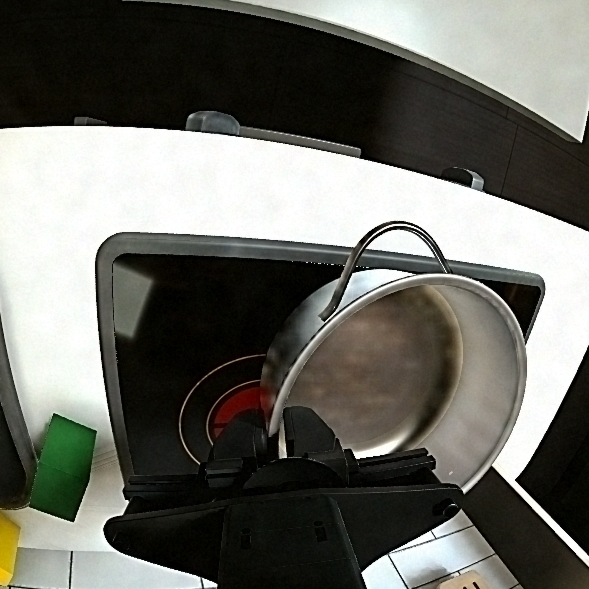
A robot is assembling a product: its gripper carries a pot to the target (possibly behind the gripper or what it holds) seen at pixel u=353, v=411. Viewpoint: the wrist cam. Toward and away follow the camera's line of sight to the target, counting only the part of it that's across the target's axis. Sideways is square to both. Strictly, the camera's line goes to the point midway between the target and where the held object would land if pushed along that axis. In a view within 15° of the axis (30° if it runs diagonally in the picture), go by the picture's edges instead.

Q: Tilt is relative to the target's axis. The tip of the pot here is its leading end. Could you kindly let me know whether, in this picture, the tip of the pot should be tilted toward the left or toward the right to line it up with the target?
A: The tip should be tilted toward the right.

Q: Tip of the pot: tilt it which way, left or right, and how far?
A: 5° to the right

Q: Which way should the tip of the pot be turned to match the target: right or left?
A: Right

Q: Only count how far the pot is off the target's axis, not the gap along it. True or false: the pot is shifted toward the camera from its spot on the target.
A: True

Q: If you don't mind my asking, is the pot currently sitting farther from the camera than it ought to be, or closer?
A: closer

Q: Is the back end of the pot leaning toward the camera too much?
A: Yes

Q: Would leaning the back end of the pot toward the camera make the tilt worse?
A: Yes

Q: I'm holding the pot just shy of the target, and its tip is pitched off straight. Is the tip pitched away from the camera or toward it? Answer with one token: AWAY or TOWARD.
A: AWAY
